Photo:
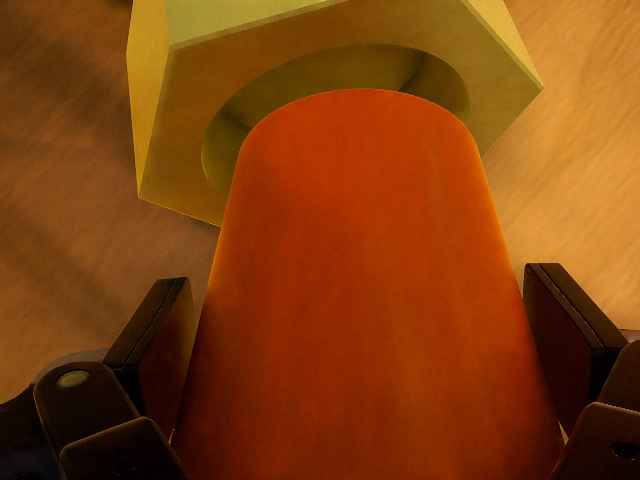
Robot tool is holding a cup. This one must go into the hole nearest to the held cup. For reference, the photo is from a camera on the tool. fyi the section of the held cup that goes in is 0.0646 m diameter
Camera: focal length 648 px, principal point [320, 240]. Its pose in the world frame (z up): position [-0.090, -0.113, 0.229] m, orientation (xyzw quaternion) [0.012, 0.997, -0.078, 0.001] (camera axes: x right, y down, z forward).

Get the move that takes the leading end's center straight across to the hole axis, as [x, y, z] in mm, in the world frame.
[2.8, 2.1, -4.6]
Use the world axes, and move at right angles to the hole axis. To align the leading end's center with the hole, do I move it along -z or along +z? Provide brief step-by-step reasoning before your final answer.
Move right ≈ -3.7 mm, along [-0.97, -0.22, 0.11]
Move farther from the camera ≈ 4.4 mm, along [-0.18, 0.29, -0.94]
z: -3.7 × 0.11 + 4.4 × -0.94 = -4.5 mm
Final answer: -z
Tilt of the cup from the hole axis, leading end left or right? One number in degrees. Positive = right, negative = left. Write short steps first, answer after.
Leading end at [356, 156]
50 mm back along its center line: [361, 357]
If it were straight, that would be at [411, 350]
The difference has a component of 49.7 px left
At about 4.82 px/mm, that's 49.7 / 4.82 = 10.3 mm
Its rear end leans asin(10.3 / 50) = 12° that way, so its leading end points right
Final answer: 12
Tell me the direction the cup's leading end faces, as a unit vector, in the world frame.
[-0.03, -0.95, -0.30]
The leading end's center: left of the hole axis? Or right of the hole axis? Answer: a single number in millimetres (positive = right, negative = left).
3.7
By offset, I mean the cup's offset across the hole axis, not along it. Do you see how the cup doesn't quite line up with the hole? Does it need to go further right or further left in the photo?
It needs to go further left.
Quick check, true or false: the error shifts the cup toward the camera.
True
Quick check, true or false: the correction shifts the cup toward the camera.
False
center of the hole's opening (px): [338, 145]
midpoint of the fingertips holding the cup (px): [355, 295]
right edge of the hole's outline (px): [470, 107]
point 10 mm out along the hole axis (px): [346, 177]
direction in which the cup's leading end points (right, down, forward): [0.00, -0.90, 0.44]
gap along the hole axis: 7.7 mm
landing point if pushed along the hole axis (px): [349, 131]
